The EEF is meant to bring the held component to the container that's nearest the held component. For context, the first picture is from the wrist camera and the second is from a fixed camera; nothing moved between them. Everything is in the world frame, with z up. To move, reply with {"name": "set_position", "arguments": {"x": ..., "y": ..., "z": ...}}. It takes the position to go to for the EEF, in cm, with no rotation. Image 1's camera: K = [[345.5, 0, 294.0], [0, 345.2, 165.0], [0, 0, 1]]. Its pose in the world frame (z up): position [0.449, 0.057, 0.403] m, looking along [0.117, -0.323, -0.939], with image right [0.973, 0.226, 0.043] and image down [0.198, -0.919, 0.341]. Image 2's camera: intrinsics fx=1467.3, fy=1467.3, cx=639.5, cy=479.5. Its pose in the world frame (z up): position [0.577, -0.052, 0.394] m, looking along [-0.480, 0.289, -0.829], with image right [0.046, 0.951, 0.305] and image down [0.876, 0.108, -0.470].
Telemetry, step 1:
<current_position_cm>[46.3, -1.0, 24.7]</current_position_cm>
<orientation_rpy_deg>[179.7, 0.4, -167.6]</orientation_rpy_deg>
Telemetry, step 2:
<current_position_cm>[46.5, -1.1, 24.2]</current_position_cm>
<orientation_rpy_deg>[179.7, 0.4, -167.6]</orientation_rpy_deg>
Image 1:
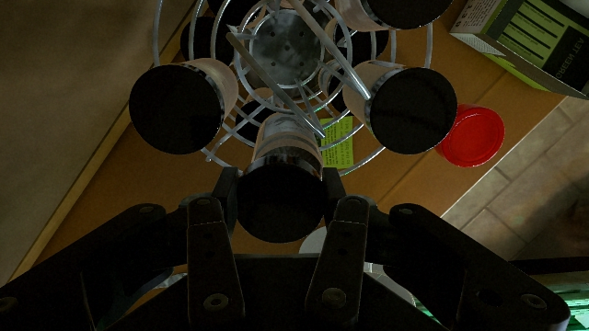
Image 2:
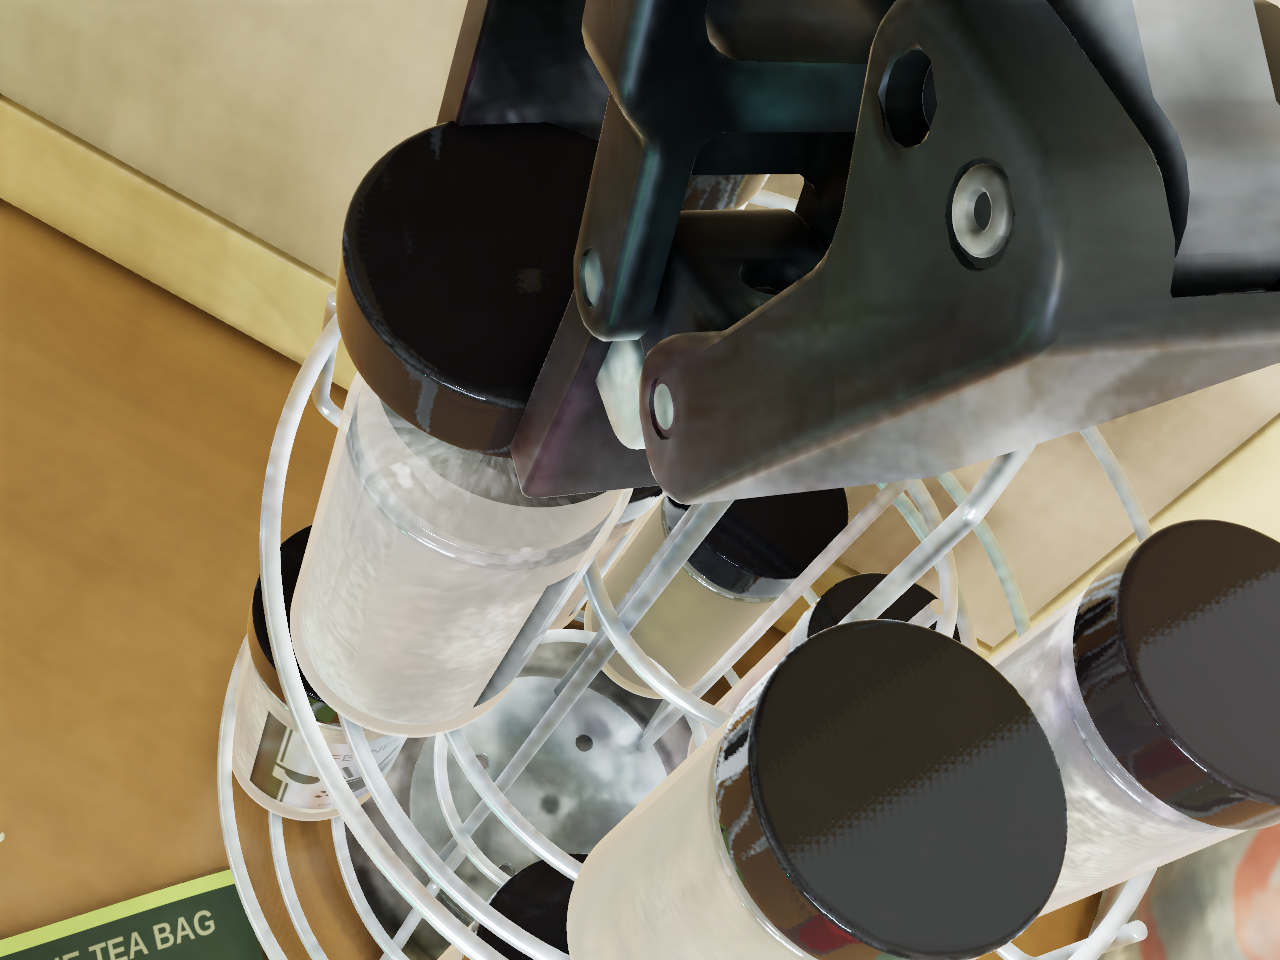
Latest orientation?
[179.7, 0.4, -167.6]
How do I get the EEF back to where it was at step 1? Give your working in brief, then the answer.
Now at [46.5, -1.1, 24.2]
Move by [-0.2, 0.1, 0.5]
x: 46.5 - 0.2 = 46.3
y: -1.1 + 0.1 = -1.0
z: 24.2 + 0.5 = 24.7
Answer: {"name": "set_position", "arguments": {"x": 46.3, "y": -1.0, "z": 24.7}}
